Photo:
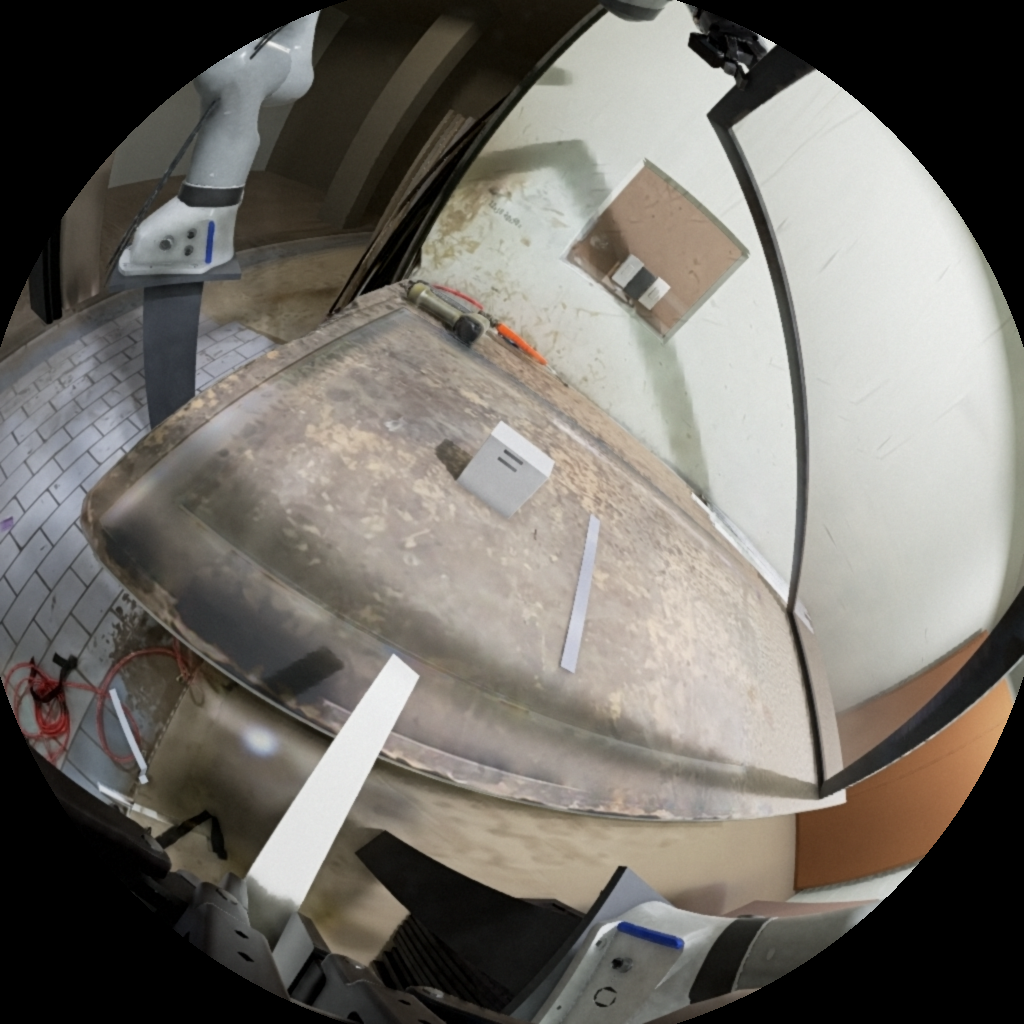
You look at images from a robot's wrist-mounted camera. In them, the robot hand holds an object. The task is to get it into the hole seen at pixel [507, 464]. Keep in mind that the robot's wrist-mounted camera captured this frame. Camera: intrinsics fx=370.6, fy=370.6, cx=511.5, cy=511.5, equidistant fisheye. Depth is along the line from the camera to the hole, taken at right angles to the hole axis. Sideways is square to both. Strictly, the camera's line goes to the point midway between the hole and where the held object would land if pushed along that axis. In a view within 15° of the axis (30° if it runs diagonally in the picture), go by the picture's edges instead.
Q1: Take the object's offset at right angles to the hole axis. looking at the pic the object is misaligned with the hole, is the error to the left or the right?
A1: to the right
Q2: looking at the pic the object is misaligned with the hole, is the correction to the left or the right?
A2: to the left
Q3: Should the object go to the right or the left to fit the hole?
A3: It should go to the left.
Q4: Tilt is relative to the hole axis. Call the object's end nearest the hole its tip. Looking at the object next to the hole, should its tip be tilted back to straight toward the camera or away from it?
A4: Its tip should be tilted back toward the camera.
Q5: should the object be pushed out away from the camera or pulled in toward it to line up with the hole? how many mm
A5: pushed out away from the camera, 13.2 mm
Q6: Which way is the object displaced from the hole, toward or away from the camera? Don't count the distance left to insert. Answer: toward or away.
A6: toward
